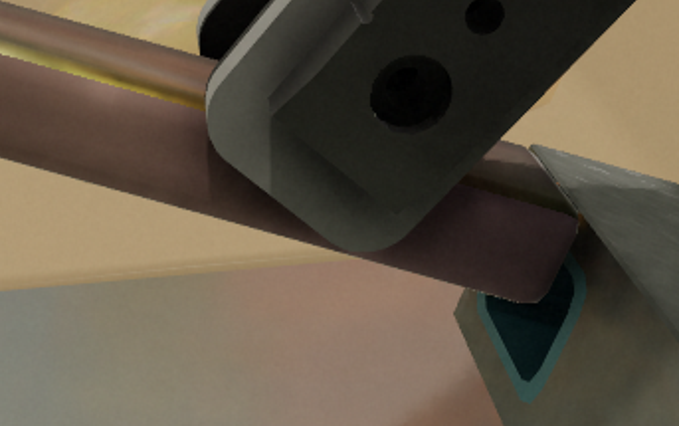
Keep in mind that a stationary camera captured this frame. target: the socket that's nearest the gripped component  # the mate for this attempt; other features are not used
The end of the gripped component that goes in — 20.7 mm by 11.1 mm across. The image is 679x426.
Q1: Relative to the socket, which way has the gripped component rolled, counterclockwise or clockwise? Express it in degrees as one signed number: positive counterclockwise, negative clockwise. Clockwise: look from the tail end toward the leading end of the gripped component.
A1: 0

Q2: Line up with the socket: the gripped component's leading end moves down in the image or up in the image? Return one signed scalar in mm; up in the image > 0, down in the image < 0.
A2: -7.0

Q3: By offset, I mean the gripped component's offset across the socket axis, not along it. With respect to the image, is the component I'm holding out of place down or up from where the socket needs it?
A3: up

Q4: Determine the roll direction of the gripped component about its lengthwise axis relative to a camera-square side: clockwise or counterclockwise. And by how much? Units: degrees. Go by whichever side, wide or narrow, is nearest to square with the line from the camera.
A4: 17° clockwise

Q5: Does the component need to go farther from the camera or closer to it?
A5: Farther from the camera, by 2.3 mm.

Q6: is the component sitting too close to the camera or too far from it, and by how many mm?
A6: too close to the camera, 2.3 mm

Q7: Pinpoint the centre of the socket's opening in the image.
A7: [526, 294]

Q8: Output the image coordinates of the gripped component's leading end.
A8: [543, 228]

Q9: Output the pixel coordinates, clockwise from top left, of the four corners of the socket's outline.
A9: [524, 204], [580, 288], [528, 392], [481, 298]

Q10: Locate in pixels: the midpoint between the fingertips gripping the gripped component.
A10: [316, 85]

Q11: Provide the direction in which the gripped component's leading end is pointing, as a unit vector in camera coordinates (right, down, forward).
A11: [0.96, 0.25, 0.08]

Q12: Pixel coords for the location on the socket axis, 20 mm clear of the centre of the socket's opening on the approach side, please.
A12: [345, 245]

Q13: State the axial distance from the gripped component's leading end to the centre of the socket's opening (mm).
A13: 1.4

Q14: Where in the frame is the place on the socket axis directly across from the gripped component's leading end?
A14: [513, 290]

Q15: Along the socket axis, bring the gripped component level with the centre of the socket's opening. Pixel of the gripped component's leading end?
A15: [556, 231]

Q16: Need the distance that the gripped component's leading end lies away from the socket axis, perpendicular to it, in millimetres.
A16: 7.3
